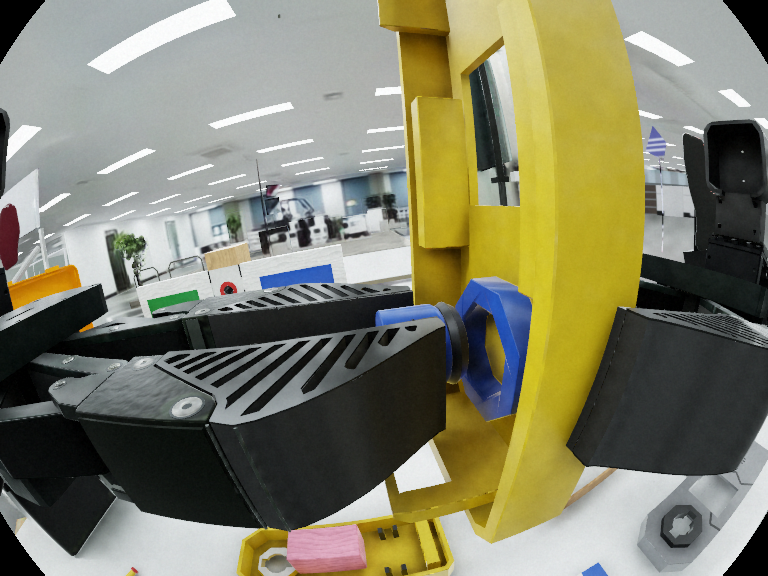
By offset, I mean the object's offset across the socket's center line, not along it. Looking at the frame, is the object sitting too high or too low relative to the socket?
Too high
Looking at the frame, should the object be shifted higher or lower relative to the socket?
Lower
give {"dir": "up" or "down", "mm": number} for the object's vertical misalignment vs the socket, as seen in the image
{"dir": "up", "mm": 4.0}
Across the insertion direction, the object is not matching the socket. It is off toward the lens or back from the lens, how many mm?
Back from the lens, 2.6 mm.
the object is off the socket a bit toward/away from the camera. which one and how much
away, 2.6 mm
